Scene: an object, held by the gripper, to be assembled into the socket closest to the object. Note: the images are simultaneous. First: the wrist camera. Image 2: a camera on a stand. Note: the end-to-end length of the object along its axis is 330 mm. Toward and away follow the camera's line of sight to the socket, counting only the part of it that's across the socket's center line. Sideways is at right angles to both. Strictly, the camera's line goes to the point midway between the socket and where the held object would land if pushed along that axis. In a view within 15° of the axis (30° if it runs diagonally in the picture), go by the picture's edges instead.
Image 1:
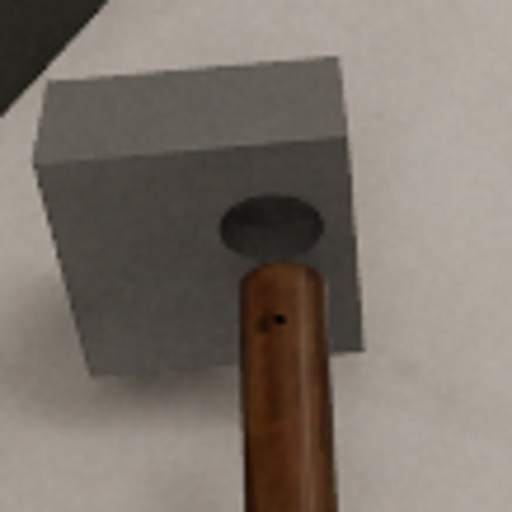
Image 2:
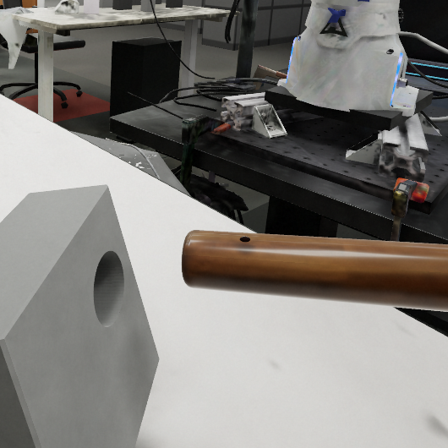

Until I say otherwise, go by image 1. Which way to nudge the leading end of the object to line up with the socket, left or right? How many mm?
Left, 2 mm
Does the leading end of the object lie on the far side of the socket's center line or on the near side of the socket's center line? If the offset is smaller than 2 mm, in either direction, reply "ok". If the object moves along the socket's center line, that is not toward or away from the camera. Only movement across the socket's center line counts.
Near side
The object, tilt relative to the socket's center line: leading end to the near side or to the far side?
Near side
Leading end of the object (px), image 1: [281, 276]
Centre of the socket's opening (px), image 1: [271, 228]
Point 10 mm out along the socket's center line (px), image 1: [272, 260]
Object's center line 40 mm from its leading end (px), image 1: [289, 456]
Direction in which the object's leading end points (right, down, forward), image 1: [-0.07, -0.73, 0.68]
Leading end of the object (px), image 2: [184, 257]
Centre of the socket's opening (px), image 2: [109, 287]
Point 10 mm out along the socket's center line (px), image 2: [144, 286]
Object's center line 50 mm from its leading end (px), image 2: [412, 275]
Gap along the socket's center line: 22 mm
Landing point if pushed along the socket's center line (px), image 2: [105, 260]
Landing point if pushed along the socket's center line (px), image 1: [278, 202]
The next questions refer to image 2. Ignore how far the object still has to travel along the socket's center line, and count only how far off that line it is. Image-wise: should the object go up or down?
Down
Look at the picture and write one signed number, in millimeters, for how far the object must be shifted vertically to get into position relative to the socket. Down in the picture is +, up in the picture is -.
+7 mm
